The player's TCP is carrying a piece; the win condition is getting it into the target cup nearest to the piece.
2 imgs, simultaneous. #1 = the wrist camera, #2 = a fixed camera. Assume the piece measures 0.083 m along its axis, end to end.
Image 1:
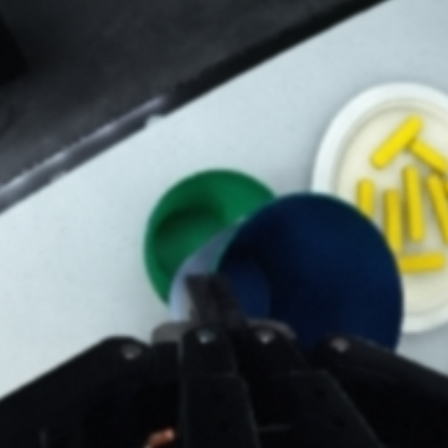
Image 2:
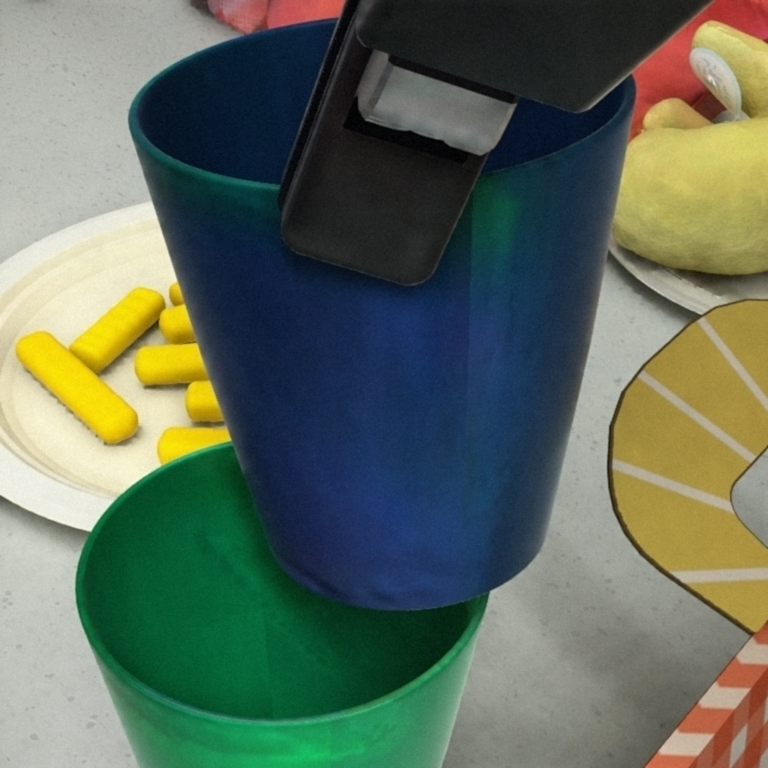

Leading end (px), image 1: [222, 299]
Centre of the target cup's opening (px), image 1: [222, 248]
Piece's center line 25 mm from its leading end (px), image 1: [243, 302]
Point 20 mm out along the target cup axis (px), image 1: [234, 249]
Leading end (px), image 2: [408, 523]
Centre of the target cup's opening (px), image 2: [284, 563]
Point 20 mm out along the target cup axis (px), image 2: [280, 483]
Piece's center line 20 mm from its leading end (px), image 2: [402, 430]
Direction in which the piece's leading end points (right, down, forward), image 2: [0.06, 0.86, 0.51]
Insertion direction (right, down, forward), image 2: [0.00, 0.80, 0.61]
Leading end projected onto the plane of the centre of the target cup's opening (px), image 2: [407, 579]
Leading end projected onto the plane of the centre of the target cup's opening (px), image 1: [214, 296]
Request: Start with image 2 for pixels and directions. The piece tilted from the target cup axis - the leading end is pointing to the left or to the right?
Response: Right
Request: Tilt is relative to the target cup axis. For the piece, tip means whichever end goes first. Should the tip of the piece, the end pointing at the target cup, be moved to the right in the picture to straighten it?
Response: No
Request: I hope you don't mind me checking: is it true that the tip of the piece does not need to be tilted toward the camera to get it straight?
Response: Yes
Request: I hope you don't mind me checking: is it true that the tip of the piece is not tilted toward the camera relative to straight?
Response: No
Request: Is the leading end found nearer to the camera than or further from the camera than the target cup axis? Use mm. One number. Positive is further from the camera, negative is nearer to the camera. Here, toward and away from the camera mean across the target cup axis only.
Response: -5
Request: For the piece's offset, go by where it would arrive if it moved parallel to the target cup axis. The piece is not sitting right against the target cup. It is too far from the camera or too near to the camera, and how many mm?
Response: Too near to the camera, by 5 mm.
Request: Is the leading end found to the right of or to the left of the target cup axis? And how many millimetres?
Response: Right, 23 mm
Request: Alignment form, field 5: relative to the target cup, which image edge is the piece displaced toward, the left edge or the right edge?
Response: Right edge
